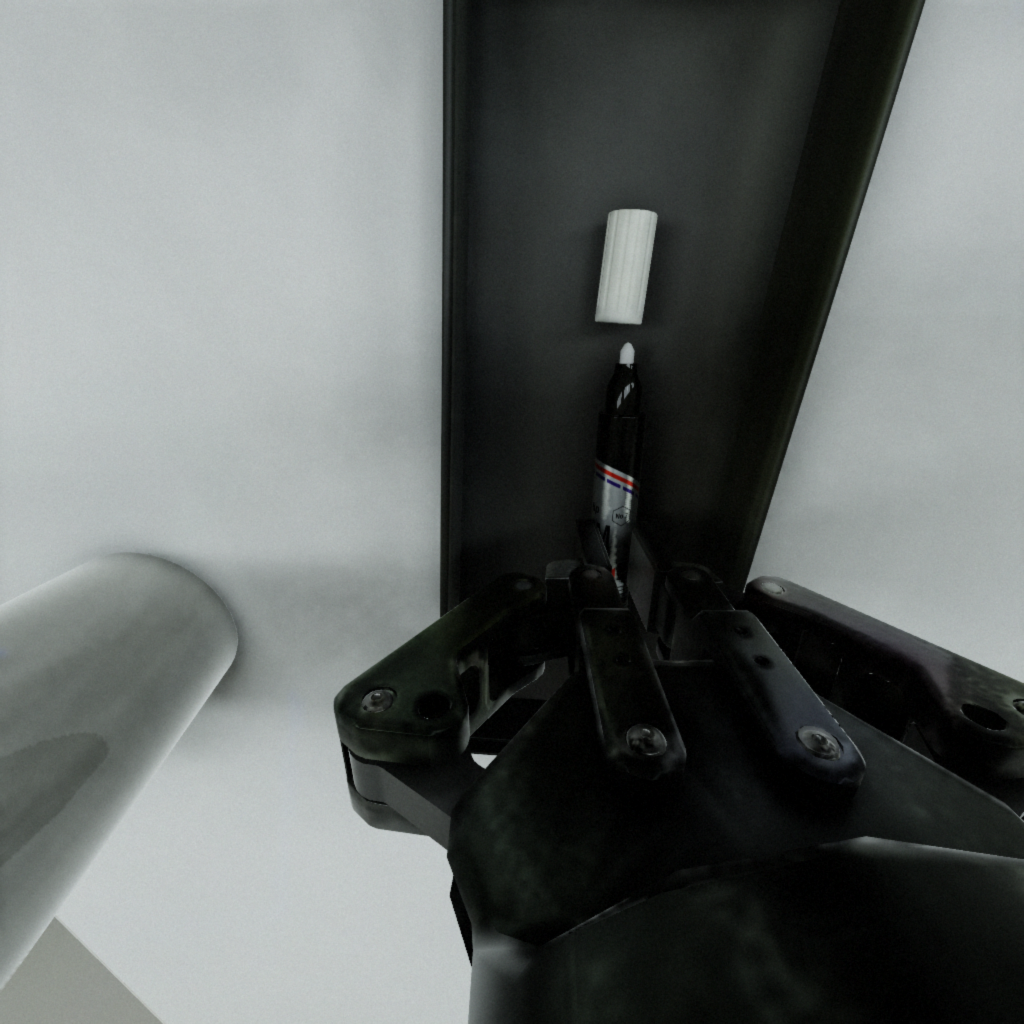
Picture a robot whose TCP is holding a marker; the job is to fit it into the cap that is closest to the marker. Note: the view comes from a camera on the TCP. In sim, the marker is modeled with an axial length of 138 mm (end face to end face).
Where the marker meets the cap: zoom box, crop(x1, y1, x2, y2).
crop(580, 310, 720, 450)
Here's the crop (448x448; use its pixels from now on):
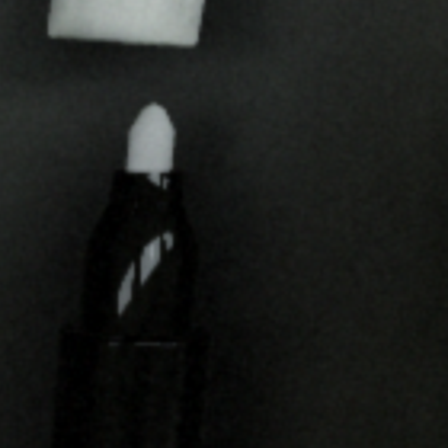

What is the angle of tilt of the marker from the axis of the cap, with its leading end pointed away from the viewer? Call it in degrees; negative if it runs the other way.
1.5

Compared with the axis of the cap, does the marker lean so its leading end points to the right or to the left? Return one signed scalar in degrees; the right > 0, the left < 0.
-3.8

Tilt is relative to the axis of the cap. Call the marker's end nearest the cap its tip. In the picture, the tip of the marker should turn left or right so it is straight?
right

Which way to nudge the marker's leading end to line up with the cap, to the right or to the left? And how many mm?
3.8 mm left

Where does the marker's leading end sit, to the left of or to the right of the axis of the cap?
Right
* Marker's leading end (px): [154, 103]
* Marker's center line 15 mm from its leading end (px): [140, 266]
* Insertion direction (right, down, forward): [0.06, -0.92, -0.40]
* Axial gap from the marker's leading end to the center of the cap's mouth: 5.2 mm
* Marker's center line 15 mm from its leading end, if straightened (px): [130, 264]
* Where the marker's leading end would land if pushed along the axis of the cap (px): [163, 44]
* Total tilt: 4.1°
